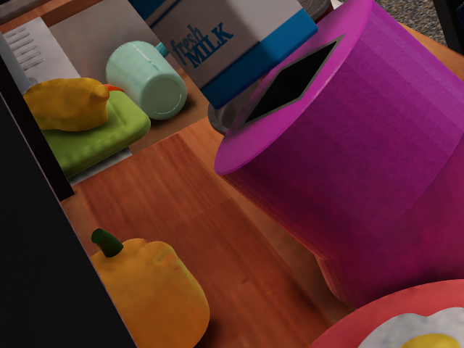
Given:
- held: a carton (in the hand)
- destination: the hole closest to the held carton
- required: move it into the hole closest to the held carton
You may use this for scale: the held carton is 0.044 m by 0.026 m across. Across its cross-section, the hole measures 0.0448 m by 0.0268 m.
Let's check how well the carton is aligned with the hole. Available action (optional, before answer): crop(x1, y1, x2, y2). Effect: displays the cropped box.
crop(160, 0, 400, 240)
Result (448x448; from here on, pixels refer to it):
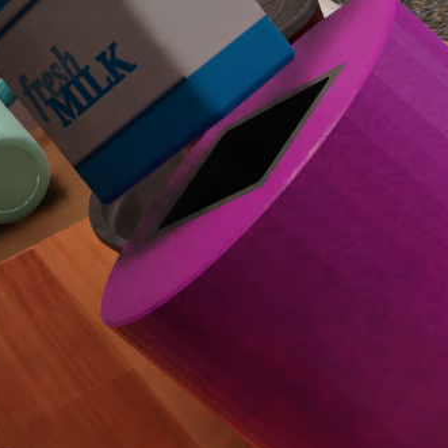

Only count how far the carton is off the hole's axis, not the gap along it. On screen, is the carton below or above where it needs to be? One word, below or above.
below

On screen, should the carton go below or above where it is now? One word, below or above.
above

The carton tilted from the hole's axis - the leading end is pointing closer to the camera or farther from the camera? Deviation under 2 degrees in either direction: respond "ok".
closer

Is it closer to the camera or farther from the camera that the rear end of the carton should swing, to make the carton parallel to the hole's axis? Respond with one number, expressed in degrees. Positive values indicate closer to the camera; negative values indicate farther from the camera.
10

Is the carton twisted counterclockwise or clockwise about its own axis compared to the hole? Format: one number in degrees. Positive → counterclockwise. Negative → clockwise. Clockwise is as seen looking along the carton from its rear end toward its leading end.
13
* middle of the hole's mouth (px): (241, 155)
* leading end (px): (200, 134)
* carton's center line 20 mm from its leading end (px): (135, 52)
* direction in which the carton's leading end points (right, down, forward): [0.62, 0.78, 0.07]
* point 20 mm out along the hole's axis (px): (163, 88)
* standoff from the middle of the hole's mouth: 8.5 mm
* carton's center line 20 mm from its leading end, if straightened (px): (122, 66)
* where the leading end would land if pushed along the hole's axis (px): (232, 162)
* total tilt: 14 degrees
